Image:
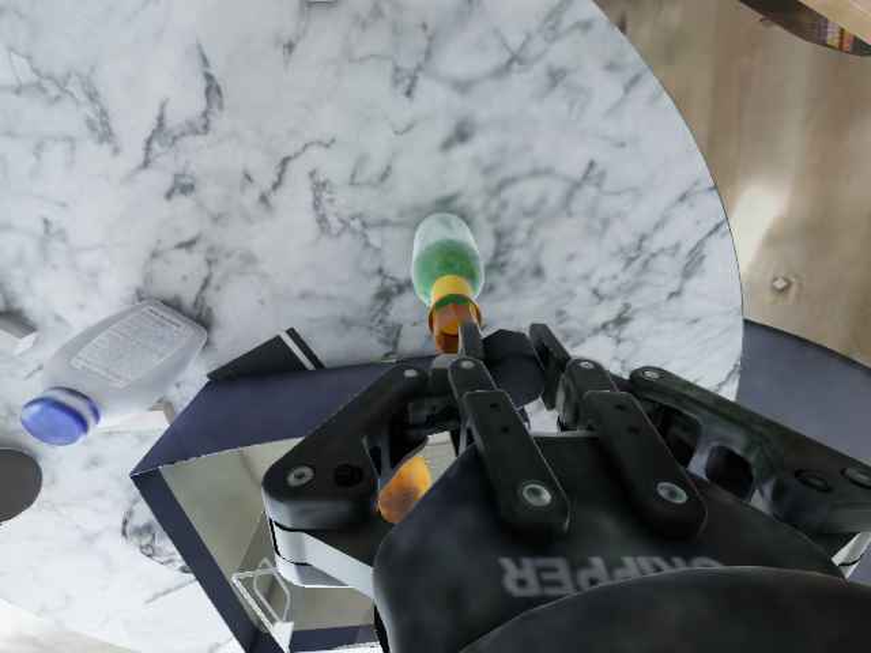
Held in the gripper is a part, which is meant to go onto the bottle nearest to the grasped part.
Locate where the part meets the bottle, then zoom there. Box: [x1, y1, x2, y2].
[400, 250, 620, 470]
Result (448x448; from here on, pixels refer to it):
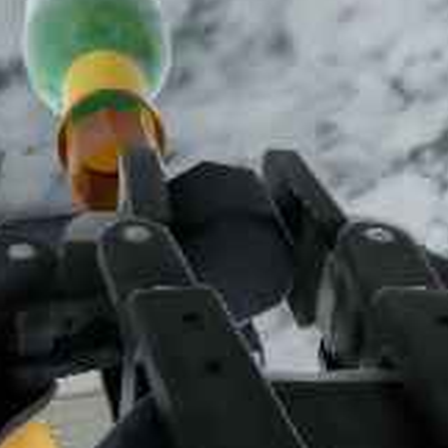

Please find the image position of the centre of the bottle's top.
(117, 181)

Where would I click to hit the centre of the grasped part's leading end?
(209, 214)

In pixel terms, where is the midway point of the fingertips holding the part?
(202, 188)

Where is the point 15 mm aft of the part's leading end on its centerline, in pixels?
(223, 254)

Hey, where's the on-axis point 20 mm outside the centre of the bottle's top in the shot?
(124, 230)

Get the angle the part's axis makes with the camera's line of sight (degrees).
33

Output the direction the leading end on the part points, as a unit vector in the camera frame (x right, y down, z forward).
[-0.02, -0.44, 0.90]

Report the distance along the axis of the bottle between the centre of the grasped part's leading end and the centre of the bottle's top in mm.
15.0 mm

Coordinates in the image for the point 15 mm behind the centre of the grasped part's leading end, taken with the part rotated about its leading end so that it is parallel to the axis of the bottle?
(223, 255)

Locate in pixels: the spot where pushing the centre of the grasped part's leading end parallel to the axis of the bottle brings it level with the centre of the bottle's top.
(197, 179)

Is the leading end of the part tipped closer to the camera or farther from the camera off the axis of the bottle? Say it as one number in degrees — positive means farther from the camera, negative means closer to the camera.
+1

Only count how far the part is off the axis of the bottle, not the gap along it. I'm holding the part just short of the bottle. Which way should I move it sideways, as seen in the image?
Left.

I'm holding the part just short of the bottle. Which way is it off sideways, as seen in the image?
Right.
